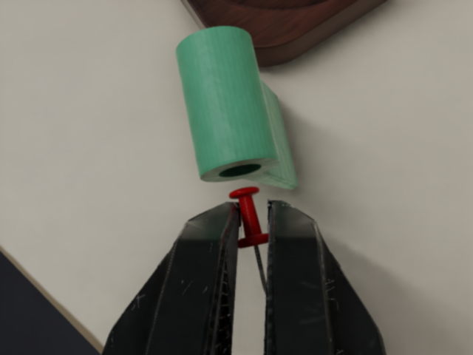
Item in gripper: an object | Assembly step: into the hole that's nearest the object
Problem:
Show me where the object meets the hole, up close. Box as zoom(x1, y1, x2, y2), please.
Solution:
zoom(150, 130, 330, 310)
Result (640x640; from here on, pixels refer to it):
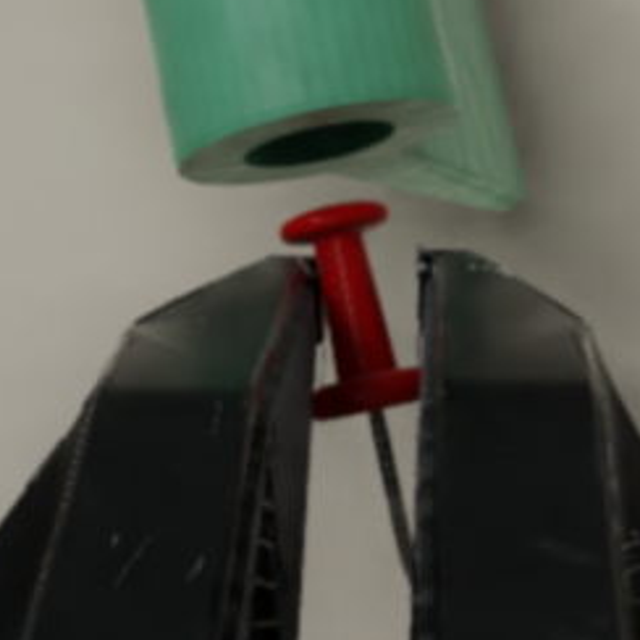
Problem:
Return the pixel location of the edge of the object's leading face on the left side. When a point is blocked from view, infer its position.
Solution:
(275, 218)
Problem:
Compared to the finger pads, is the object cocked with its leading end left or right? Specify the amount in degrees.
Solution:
13.0 degrees left
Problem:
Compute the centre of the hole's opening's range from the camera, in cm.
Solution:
9.9 cm
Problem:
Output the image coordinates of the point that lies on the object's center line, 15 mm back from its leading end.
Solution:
(383, 446)
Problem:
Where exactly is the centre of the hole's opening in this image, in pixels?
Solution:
(319, 144)
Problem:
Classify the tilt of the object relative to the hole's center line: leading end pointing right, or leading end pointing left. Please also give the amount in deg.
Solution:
0.4 degrees left
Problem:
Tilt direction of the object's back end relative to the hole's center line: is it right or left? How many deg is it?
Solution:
0.4 degrees right
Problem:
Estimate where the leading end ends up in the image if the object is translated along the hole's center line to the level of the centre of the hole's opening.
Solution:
(319, 153)
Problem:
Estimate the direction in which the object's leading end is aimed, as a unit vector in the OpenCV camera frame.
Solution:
[-0.21, -0.97, 0.15]
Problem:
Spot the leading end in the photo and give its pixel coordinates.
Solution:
(330, 206)
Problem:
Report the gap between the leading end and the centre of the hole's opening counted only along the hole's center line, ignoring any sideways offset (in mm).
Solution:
3.4
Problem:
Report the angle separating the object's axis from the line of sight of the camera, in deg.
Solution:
83.1
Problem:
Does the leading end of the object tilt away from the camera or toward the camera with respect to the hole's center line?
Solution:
Toward
